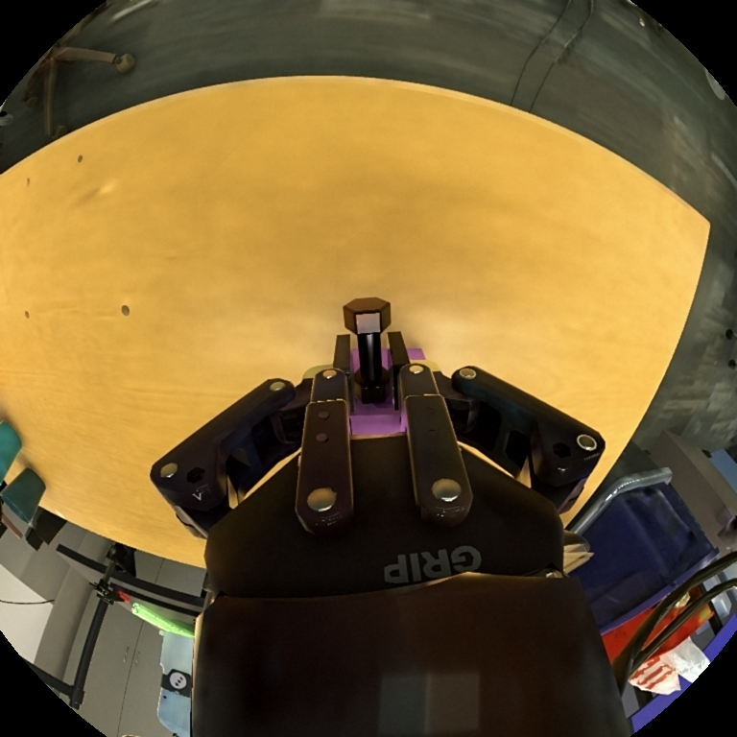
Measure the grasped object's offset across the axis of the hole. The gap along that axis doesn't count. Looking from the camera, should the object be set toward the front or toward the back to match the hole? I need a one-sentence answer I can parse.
It should be set toward the back.
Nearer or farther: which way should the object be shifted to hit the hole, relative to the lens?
Farther
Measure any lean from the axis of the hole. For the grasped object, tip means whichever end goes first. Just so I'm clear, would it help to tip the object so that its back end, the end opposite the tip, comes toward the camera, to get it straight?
No
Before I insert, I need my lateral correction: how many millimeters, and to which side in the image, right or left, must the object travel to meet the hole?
8 mm, right
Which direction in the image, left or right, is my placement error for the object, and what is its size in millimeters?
Left, 8 mm
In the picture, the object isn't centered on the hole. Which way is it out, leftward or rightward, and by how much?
Leftward, 8 mm
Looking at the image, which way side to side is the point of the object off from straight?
Right
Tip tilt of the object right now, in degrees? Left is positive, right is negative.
-4°
